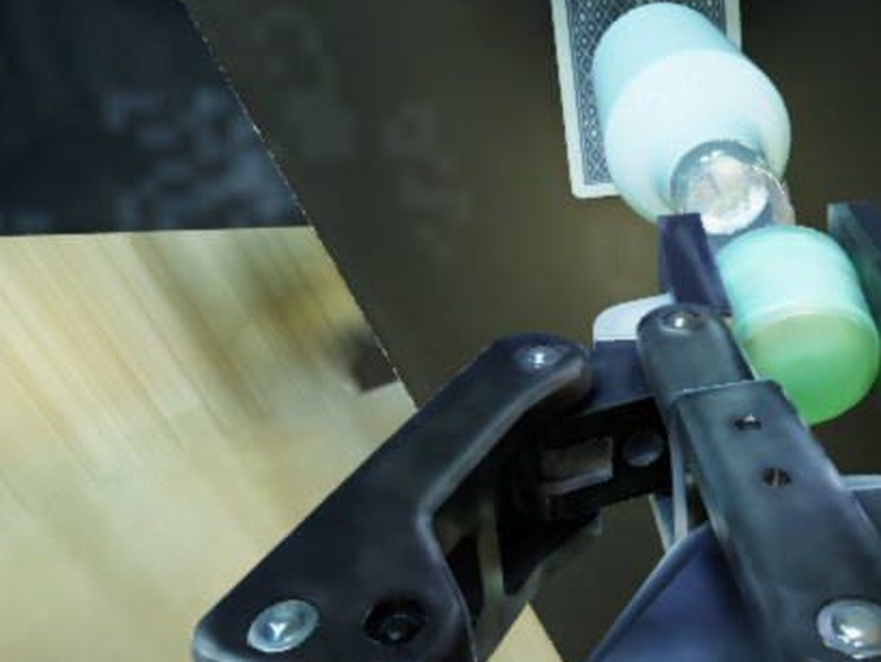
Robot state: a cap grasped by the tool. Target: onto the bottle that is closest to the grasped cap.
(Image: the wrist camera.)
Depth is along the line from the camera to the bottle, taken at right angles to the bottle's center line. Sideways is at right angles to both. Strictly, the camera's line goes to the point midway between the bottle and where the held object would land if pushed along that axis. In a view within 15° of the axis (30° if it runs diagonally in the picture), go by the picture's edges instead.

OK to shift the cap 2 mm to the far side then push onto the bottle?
No. Tilt the cap's rear end 6 degrees right and 9 degrees to the near side, pivoting on its leading end. Then make that move, and push it straight on.
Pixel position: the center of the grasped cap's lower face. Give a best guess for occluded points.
(775, 290)
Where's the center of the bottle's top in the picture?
(746, 237)
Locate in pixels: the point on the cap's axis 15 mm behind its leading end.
(793, 346)
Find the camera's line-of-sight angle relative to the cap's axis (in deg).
37
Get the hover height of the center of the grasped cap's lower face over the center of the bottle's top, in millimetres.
29
